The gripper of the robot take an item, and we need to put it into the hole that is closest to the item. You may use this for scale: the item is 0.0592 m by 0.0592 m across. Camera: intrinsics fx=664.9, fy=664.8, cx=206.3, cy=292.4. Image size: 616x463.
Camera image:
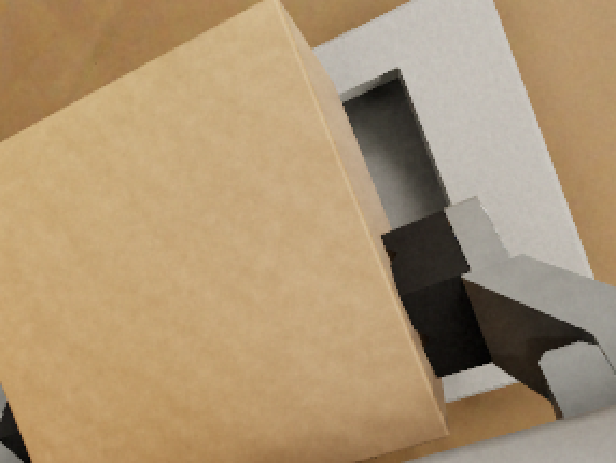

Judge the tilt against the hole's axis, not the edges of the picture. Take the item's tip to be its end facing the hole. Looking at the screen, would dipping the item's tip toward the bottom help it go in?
No
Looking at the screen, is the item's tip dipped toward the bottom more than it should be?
Yes
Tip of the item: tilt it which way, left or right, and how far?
2.1° to the left
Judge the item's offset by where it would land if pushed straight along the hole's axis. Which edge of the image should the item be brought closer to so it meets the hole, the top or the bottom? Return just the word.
top
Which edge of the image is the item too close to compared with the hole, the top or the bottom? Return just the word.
bottom
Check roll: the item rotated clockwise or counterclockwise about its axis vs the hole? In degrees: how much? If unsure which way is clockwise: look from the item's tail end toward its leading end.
0.5 degrees counterclockwise
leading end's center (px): [257, 264]
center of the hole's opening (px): [320, 244]
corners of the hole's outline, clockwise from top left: [161, 176], [399, 66], [495, 319], [253, 396]
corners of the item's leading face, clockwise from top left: [98, 193], [333, 81], [437, 345], [189, 426]
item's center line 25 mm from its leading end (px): [226, 274]
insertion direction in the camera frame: [0.27, -0.20, 0.94]
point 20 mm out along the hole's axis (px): [310, 257]
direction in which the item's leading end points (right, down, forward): [0.30, -0.12, 0.95]
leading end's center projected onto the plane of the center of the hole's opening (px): [268, 254]
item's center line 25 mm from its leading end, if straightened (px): [230, 286]
